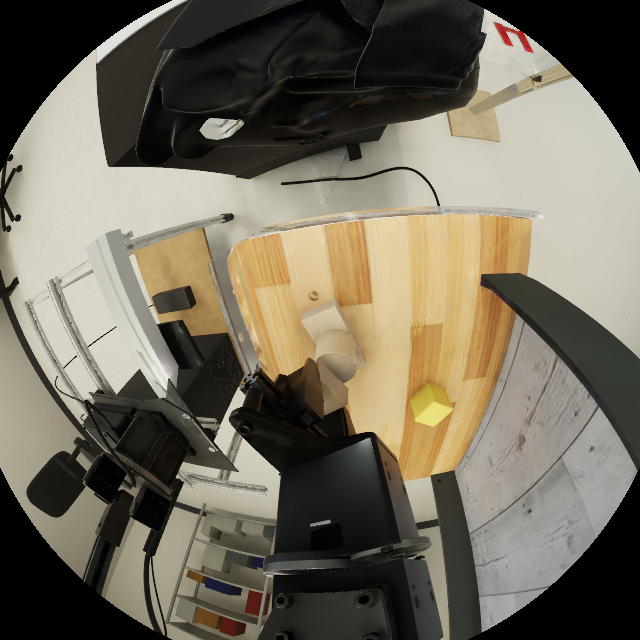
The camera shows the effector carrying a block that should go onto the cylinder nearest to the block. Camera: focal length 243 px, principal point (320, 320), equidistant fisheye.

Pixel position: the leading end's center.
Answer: (317, 385)

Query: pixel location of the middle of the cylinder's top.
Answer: (334, 369)

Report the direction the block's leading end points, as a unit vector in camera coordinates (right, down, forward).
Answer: [0.11, -0.47, 0.88]

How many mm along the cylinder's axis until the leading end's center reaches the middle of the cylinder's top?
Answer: 11 mm

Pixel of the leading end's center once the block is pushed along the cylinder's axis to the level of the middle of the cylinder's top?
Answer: (318, 374)

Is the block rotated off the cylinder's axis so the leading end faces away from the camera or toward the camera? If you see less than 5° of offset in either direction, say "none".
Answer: none

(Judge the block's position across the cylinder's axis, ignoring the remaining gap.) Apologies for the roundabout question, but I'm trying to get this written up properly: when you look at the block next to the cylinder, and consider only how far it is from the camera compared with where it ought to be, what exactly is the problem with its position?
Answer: It's too far from the camera

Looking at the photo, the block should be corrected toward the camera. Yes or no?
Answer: Yes

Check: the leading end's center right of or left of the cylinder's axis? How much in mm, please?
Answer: 11 mm left

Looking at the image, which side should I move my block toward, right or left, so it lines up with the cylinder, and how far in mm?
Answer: Right, 11 mm

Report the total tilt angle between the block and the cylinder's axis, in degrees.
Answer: 2
